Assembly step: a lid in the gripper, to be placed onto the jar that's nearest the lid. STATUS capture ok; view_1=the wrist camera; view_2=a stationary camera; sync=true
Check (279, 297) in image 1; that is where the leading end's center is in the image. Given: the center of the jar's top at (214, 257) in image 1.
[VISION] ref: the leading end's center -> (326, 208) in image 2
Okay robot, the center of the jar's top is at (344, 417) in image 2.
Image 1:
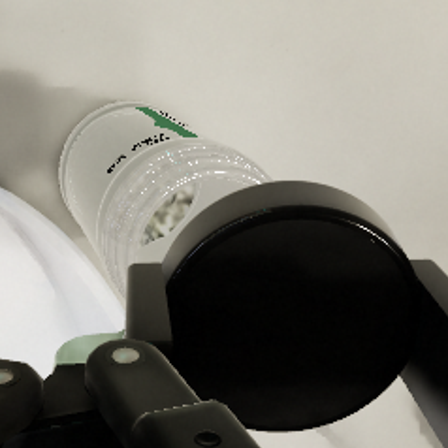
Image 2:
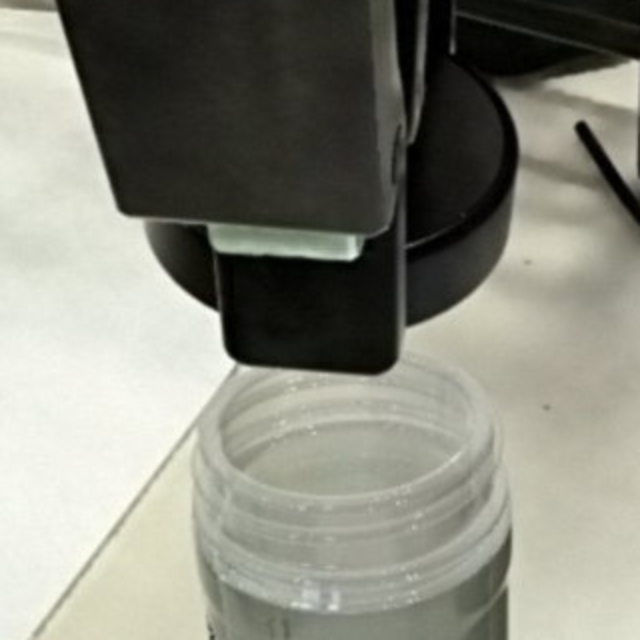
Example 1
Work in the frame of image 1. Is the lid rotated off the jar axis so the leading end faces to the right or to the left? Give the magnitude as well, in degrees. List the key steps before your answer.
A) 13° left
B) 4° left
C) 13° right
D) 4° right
Leading end at (279, 297)
10 mm back along its center line: (286, 322)
If it were straight, that would be at (298, 315)
The difference has a component of 11.1 px to the left
At about 4.96 px/mm, that's 11.1 / 4.96 = 2.2 mm
Its back end leans asin(2.2 / 10) = 13° that way, so its leading end points to the right
So: C

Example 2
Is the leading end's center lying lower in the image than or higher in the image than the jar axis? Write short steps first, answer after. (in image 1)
Leading end at (279, 297), jar at (214, 257)
Gap along the axis ≈ 31.7 mm
Pushed straight on, it lands at (228, 251)
Its miss has a component of 4.9 px toward the top of the picture
Scale that way ≈ 4.06 px/mm
Offset = 4.9 / 4.06 = 1.2 mm
So: higher

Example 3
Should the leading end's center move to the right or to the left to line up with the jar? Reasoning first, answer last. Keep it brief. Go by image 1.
Leading end at (279, 297), jar at (214, 257)
Gap along the axis ≈ 31.7 mm
Pushed straight on, it lands at (228, 251)
Its miss has a component of 14.4 px to the right
Scale that way ≈ 4.06 px/mm
Offset = 14.4 / 4.06 = 3.5 mm
So: left

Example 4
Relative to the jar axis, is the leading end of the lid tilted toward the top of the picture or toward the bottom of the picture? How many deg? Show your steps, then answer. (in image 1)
Leading end at (279, 297)
10 mm back along its center line: (286, 322)
If it were straight, that would be at (298, 315)
The difference has a component of 7.2 px toward the bottom of the picture
At about 4.89 px/mm, that's 7.2 / 4.89 = 1.5 mm
Its back end leans asin(1.5 / 10) = 9° that way, so its leading end points toward the top of the picture
So: up, 9°
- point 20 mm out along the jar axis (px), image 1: (242, 284)
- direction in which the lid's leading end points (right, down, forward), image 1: [0.03, -0.51, 0.86]
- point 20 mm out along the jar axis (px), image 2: (335, 296)
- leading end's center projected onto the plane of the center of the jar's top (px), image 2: (340, 403)
